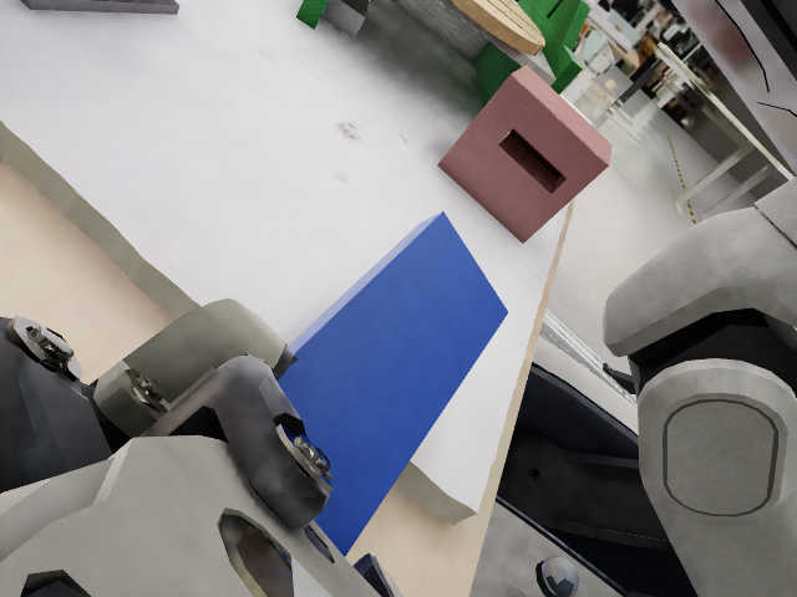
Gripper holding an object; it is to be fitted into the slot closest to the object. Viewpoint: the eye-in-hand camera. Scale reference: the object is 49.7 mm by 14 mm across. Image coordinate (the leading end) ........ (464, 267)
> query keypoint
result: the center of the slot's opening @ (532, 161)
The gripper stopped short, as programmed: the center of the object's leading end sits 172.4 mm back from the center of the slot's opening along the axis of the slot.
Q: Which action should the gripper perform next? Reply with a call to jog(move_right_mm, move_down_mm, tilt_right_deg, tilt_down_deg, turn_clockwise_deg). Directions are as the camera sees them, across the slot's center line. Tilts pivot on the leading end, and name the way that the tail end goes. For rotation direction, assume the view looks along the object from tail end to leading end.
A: jog(0.1, 0.4, 10, -9, -17)
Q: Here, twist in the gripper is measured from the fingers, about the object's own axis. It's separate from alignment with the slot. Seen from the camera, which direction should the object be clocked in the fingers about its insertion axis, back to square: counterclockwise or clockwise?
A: counterclockwise
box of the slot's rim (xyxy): [498, 128, 567, 194]
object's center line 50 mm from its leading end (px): (399, 344)
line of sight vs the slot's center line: 16°
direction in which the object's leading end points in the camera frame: [0.53, -0.57, 0.63]
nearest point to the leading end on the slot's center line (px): (464, 268)
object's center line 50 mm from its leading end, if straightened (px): (423, 333)
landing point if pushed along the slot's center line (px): (532, 161)
